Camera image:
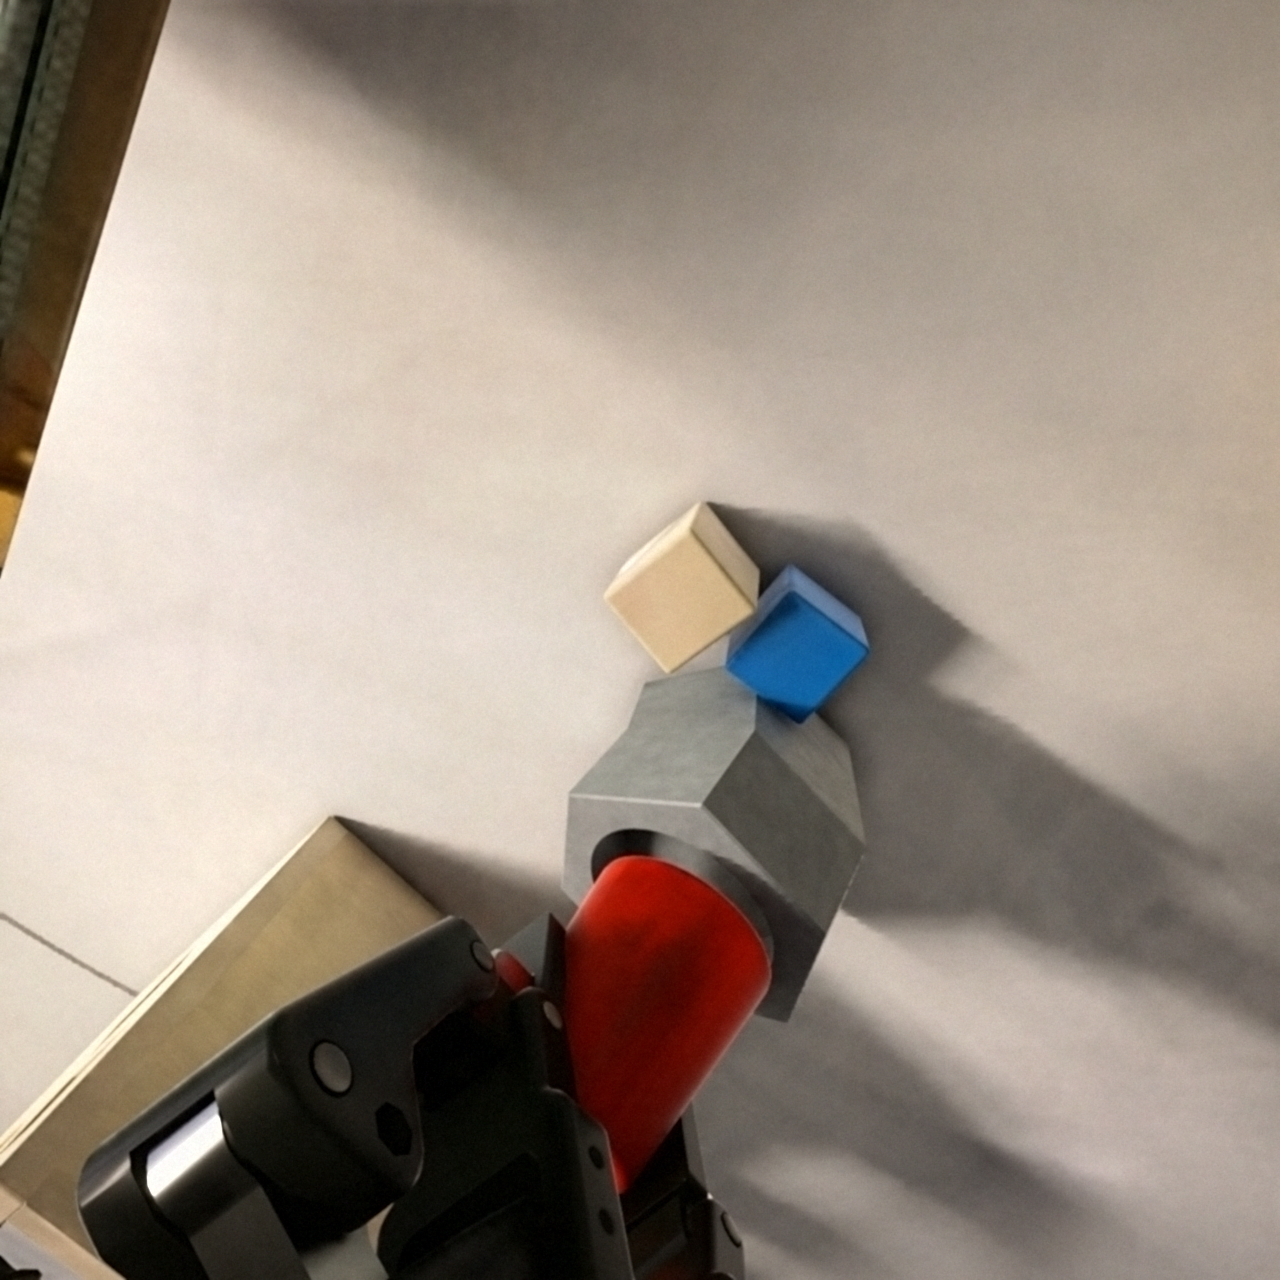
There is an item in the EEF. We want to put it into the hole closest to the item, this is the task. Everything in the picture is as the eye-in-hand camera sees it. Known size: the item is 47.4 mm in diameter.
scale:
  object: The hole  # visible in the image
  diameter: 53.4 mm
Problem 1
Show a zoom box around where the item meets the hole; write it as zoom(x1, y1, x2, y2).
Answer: zoom(510, 770, 910, 1170)
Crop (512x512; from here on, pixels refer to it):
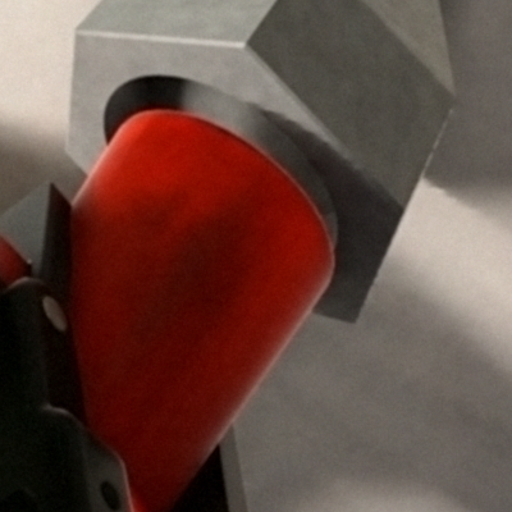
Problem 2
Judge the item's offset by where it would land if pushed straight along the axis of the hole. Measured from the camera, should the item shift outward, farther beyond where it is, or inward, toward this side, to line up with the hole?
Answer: Outward
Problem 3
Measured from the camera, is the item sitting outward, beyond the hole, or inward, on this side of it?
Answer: Inward
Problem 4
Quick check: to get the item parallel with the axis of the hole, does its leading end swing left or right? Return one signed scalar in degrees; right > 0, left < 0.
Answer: -1
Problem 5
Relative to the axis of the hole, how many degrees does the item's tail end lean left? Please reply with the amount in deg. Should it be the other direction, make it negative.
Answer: 1
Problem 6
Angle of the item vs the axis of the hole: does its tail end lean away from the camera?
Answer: Yes
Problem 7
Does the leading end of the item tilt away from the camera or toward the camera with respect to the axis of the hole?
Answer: Toward
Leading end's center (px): [222, 201]
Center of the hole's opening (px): [213, 179]
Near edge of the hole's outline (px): [256, 111]
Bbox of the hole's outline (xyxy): [103, 75, 337, 277]
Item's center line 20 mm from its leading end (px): [166, 286]
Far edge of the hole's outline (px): [177, 236]
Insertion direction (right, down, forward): [0.51, -0.49, 0.71]
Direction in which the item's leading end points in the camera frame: [0.54, -0.51, 0.67]
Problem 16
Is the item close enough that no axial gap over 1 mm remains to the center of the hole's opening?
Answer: No
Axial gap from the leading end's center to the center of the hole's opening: 8.4 mm
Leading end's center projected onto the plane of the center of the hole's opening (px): [242, 169]
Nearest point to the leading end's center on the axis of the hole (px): [193, 210]
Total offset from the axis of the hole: 9.5 mm
